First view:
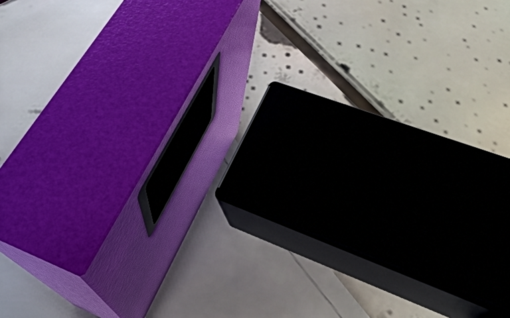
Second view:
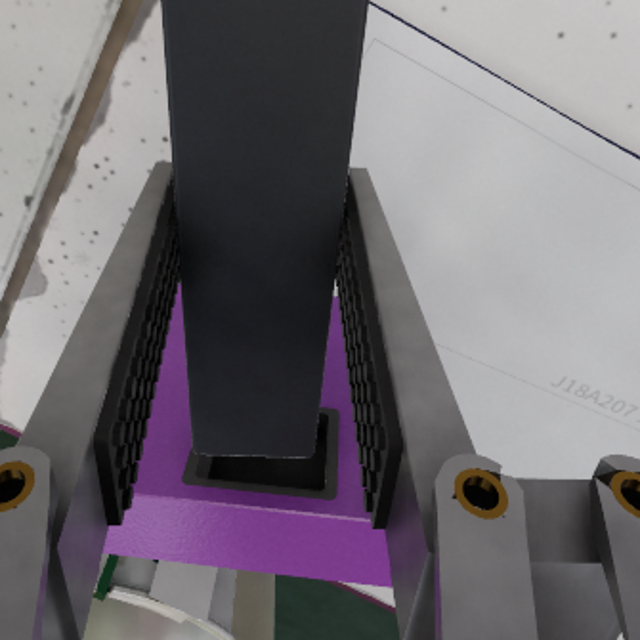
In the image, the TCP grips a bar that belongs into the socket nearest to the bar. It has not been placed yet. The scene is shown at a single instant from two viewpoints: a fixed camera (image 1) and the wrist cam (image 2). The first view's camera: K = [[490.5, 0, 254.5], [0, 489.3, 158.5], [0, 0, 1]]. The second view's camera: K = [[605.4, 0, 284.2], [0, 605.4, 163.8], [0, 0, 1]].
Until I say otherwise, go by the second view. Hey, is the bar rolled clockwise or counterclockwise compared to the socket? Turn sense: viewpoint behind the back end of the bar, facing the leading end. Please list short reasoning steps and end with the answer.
Across its leading end, its midline runs from (197,416) to (312,420)
Matched to the socket, that would run from (198,411) to (312,425)
So it's rolled about 6° counterclockwise
Answer: Counterclockwise

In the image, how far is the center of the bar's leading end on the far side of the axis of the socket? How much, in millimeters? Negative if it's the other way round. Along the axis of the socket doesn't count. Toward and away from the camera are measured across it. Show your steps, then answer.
The second view: leading end at (255,418), socket at (265,443)
The first view: leading end at (247,154), socket at (183,147)
Let g be the gap along the axis, d the offset away from the second view's camera, and s the offset to the right in the second view
s ≈ -3.3 mm
In the second view it looks 7.0 mm out along the axis: 0.67 g + 0.74 d + 0.01 s = 7.0
In the first view it looks 16.6 mm out along the axis: 0.98 g + 0.2 d - 0.06 s = 16.6
Solving: g = 18.2 mm, d = -6.9 mm
Answer: -6.9

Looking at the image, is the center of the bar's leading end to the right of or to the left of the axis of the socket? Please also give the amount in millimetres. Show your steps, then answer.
Leading end at (255,418), socket at (265,443)
Gap along the axis ≈ 18.2 mm
Pushed straight in, it lands at (255,461)
Its miss has a component of 10.3 px left
Scale that way ≈ 3.12 px/mm
Offset = 10.3 / 3.12 = 3.3 mm
Answer: 3.3 mm left

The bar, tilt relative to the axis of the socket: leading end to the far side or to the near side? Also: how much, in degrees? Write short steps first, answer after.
If it were straight, the bar would be seen about 44° from end-on
It's seen about 34° from end-on
Its back end leans 44 - 34 = 10° to the near side, so its leading end points to the far side
Answer: 10° to the far side

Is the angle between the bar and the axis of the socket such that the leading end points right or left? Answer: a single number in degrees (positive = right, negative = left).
-1

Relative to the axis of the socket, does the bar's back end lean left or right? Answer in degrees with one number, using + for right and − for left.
+1
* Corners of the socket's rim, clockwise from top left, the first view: (214,64), (211,119), (154,225), (145,186)
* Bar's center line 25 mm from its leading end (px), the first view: (335,187)
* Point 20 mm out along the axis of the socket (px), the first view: (247,175)
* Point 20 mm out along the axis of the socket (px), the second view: (266,396)
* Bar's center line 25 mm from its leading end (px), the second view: (256,364)
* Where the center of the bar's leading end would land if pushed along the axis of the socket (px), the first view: (186,128)

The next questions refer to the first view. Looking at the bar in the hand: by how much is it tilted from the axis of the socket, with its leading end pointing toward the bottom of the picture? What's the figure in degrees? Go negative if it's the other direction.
+2

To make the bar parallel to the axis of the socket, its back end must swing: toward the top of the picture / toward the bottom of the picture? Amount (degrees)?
2° down
